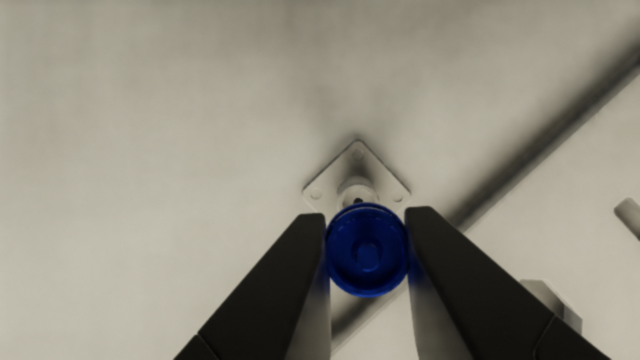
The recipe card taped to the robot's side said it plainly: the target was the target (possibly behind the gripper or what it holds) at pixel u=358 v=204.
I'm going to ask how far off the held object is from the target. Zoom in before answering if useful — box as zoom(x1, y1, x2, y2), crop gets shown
zoom(290, 160, 450, 320)
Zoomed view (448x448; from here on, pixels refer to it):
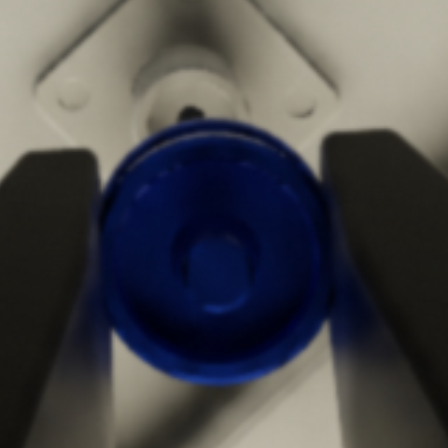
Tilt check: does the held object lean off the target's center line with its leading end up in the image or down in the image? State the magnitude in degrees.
down, 6 degrees
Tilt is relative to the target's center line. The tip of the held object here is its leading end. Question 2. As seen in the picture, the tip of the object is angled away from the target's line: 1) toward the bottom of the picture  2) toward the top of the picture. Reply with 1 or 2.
1
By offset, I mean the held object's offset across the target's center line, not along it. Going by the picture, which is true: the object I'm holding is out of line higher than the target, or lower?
lower
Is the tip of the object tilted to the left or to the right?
The tip is tilted to the right.
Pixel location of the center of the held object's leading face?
(212, 235)
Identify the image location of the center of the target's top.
(192, 124)
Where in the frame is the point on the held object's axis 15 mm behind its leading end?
(215, 261)
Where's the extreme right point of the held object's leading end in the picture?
(331, 236)
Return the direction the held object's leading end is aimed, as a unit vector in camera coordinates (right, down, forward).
[0.06, 0.01, 1.00]
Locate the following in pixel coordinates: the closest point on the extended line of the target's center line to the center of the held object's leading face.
(198, 154)
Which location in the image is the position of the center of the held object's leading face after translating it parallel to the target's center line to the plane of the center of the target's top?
(204, 197)
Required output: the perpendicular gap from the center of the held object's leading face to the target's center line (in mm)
5.1 mm
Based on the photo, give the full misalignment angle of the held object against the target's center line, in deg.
6 degrees
